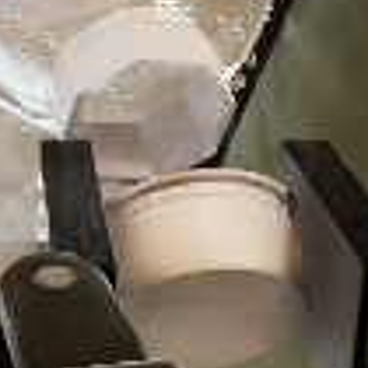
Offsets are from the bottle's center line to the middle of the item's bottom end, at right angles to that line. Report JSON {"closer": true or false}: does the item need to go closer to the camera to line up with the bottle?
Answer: {"closer": true}
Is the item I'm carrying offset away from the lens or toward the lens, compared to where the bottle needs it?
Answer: It's offset away from the lens.
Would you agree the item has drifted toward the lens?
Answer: No
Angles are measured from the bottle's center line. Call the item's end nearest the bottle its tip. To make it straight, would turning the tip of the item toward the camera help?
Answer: No
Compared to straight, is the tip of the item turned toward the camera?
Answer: Yes
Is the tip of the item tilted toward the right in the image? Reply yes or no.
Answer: yes
